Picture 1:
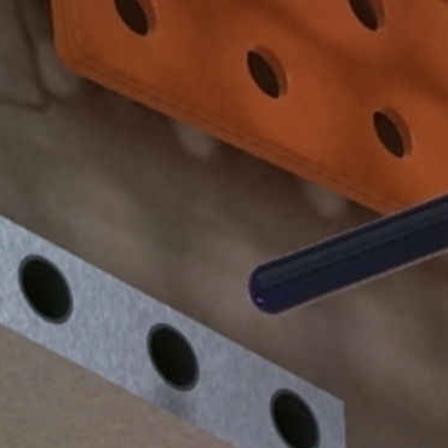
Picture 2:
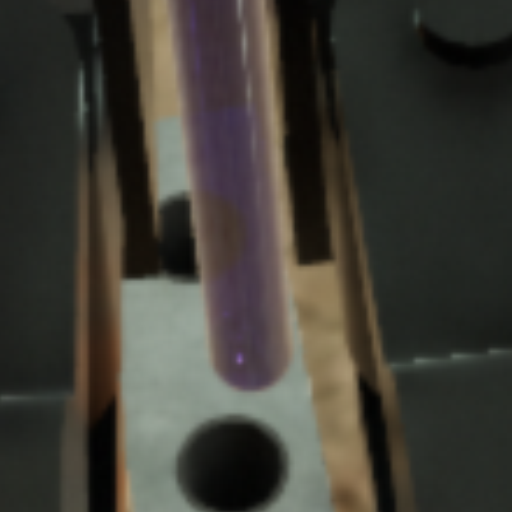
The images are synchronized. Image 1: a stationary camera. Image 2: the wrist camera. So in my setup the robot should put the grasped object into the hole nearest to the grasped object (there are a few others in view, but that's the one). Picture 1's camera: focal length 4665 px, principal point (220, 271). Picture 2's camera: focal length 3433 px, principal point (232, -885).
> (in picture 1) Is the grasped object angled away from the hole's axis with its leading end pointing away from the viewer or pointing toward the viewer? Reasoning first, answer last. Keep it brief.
If it were straight, the grasped object would be seen about 56° from end-on
It's seen about 62° from end-on
Its tail end leans 62 - 56 = 6° away from the viewer, so its leading end points toward the viewer
Final answer: Toward
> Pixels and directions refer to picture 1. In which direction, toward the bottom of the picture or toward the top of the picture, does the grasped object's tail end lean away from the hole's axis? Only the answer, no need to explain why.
Down
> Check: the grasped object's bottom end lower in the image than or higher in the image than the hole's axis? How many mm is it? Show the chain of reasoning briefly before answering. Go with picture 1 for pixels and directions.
Leading end at (251, 296), hole at (173, 357)
Gap along the axis ≈ 13.1 mm
Pushed straight in, it lands at (172, 341)
Its miss has a component of 14.0 px toward the top of the picture
Scale that way ≈ 8.47 px/mm
Offset = 14.0 / 8.47 = 1.7 mm
Final answer: Higher, 1.7 mm
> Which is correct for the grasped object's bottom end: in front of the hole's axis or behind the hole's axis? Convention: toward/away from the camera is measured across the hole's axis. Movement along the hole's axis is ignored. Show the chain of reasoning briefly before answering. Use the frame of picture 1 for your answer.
Picture 1: leading end at (251, 296), hole at (173, 357)
Picture 2: leading end at (252, 363), hole at (232, 466)
Let g be the gap along the axis, d the offset away from picture 1's camera, and s the offset downward in picture 1
s ≈ -1.7 mm
In picture 1 it looks 11.5 mm out along the axis: 0.81 g + 0.58 d = 11.5
In picture 2 it looks 7.0 mm out along the axis: 0.52 g - 0.59 d - 0.62 s = 7.0
Solving: g = 13.1 mm, d = 1.5 mm
Final answer: Behind
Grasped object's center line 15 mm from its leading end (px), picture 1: (359, 255)
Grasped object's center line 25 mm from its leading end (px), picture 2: (237, 215)
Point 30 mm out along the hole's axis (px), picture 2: (210, 232)
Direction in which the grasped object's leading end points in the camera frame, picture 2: [0.05, 0.68, 0.73]
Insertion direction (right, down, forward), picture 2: [0.05, 0.80, 0.60]
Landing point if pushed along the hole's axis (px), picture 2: (261, 461)
